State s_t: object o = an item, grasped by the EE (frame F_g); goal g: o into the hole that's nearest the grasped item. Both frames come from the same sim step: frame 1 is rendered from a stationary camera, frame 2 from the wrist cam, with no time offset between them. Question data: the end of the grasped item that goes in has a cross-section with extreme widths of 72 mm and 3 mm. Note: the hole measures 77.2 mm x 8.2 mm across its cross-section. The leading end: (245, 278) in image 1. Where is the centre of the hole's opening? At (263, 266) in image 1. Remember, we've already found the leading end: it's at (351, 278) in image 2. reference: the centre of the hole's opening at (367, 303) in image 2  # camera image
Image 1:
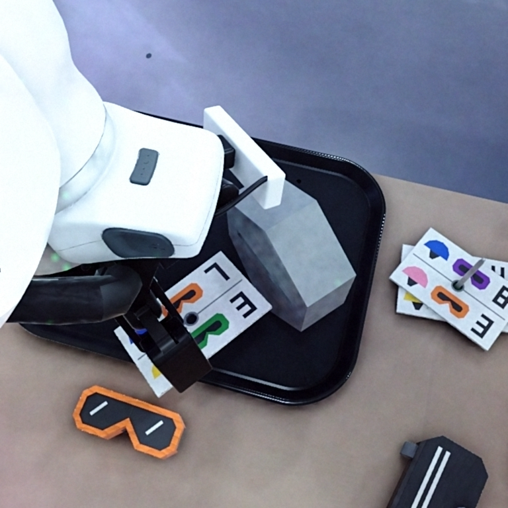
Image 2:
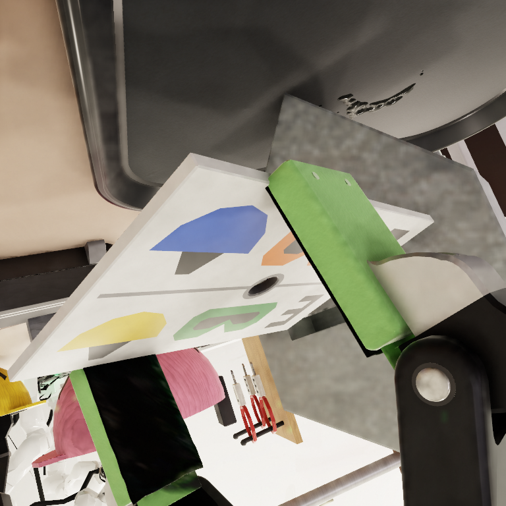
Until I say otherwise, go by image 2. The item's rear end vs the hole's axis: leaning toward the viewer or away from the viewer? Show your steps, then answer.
Leading end at (351, 278)
50 mm back along its center line: (271, 281)
If it were straight, that would be at (286, 288)
The difference has a component of 12.8 px away from the viewer
At about 3.05 px/mm, that's 12.8 / 3.05 = 4.2 mm
Its rear end leans asin(4.2 / 50) = 5° that way, so its leading end points toward the viewer
=> Away

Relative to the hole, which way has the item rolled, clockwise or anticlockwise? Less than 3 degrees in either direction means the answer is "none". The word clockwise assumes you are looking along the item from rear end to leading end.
Anticlockwise

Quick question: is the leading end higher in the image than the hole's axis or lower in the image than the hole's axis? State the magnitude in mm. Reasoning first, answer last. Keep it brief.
Leading end at (351, 278), hole at (367, 303)
Gap along the axis ≈ 15.3 mm
Pushed straight in, it lands at (365, 275)
Its miss has a component of 27.6 px toward the top of the picture
Scale that way ≈ 2.53 px/mm
Offset = 27.6 / 2.53 = 10.9 mm
=> Higher, 10.9 mm

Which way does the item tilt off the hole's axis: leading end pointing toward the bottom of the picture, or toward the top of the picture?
Down
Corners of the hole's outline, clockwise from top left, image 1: (236, 229), (291, 302), (290, 306), (237, 233)
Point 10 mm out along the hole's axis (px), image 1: (253, 273)
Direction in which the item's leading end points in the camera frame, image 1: [0.78, -0.59, 0.19]
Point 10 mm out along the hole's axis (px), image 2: (358, 306)
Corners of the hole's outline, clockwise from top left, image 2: (285, 323), (459, 257), (469, 279), (291, 340)
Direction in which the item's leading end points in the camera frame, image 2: [0.62, 0.02, 0.78]
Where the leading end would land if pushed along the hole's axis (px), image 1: (260, 268)
